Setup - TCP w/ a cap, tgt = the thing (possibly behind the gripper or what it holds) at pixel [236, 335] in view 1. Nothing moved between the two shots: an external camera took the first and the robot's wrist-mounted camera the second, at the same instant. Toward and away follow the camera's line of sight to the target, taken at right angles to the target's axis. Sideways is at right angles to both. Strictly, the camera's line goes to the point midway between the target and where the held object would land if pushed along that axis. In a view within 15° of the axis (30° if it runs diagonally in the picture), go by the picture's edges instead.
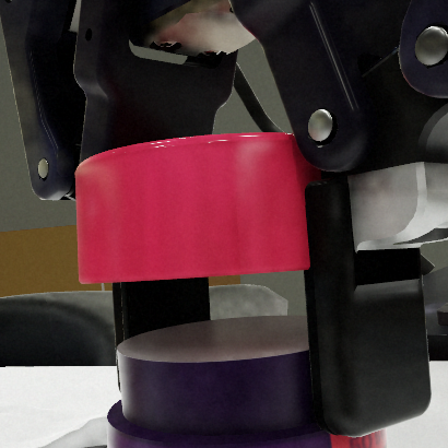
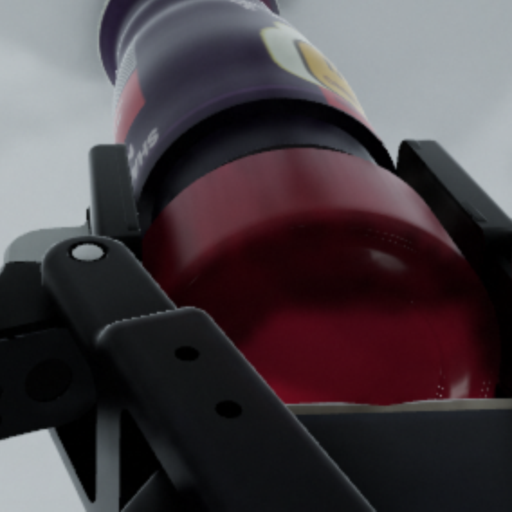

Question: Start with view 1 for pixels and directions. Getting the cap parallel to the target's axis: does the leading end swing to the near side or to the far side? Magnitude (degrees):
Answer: 4 degrees to the far side
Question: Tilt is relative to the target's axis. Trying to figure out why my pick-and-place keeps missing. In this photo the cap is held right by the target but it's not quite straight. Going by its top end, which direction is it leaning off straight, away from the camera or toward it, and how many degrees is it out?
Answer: Away from the camera, 4°
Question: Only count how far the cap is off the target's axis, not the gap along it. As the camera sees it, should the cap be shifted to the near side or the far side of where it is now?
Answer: the near side
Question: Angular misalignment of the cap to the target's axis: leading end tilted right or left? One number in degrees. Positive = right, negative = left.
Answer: -1
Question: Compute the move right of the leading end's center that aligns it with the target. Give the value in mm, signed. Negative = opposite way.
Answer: 1.4
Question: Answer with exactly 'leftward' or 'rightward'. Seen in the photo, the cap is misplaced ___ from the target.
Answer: leftward
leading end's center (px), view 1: [222, 273]
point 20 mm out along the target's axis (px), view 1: [225, 222]
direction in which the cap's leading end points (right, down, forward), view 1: [0.07, 1.00, -0.06]
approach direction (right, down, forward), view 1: [0.09, 1.00, 0.01]
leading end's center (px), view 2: [288, 297]
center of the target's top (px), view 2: [284, 257]
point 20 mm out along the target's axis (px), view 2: [317, 333]
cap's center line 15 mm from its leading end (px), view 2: [311, 355]
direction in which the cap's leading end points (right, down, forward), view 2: [-0.03, -0.32, 0.95]
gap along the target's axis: 10.9 mm
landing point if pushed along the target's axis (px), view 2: [272, 258]
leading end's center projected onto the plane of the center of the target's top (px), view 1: [228, 334]
